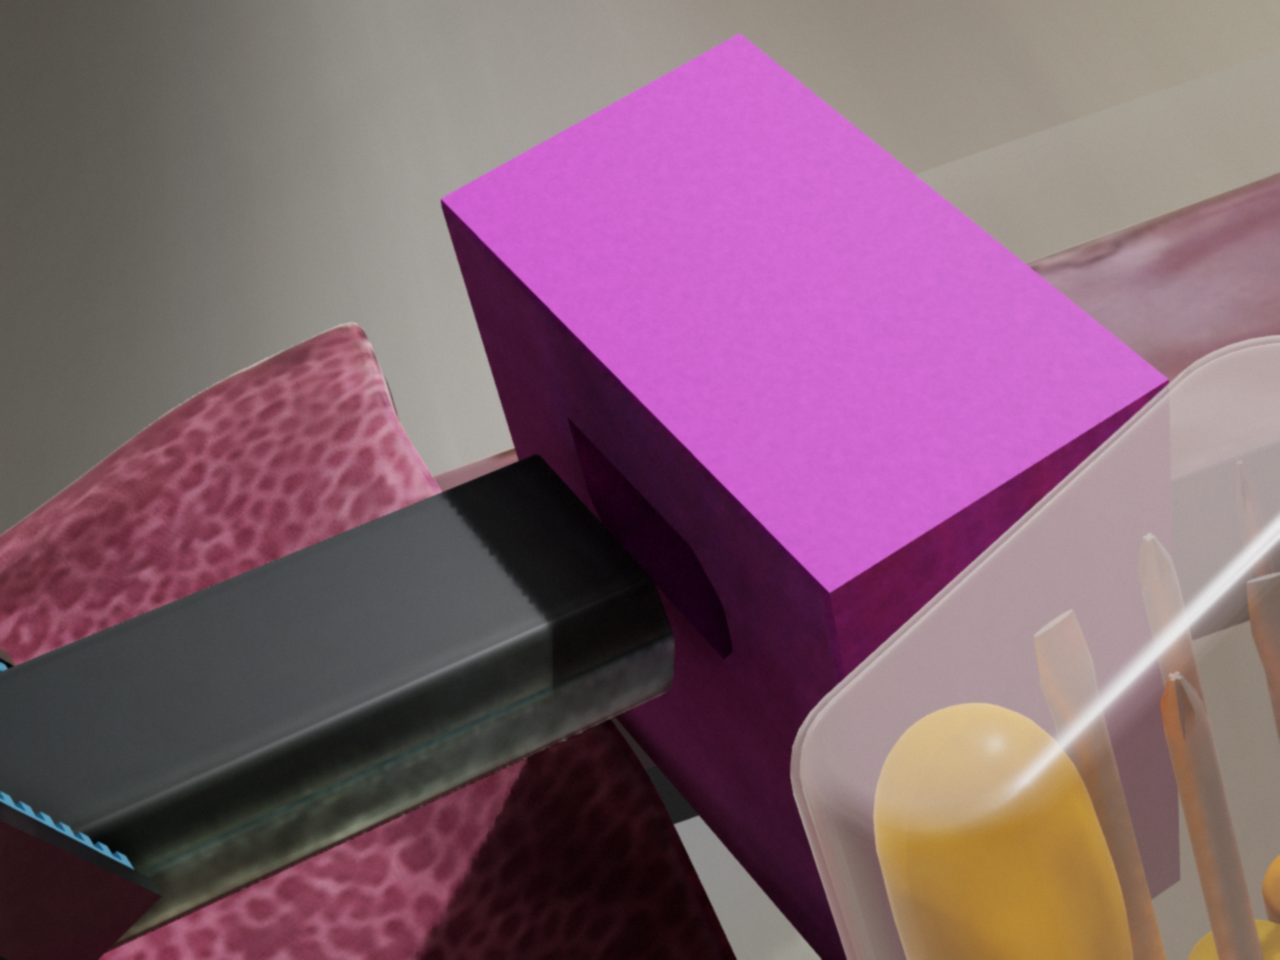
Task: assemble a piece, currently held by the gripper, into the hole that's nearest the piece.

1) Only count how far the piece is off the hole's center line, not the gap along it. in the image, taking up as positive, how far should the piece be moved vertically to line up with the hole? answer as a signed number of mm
+0.9 mm

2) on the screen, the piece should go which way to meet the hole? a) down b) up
b

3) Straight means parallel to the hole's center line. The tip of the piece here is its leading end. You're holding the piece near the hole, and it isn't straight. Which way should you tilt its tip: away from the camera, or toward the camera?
toward

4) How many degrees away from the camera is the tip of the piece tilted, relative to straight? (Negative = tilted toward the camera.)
9°

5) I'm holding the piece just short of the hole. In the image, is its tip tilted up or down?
Down

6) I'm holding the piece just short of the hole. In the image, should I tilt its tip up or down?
Up

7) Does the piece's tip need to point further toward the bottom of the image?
No

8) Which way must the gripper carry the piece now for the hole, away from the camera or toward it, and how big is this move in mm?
Toward the camera, 6.8 mm.
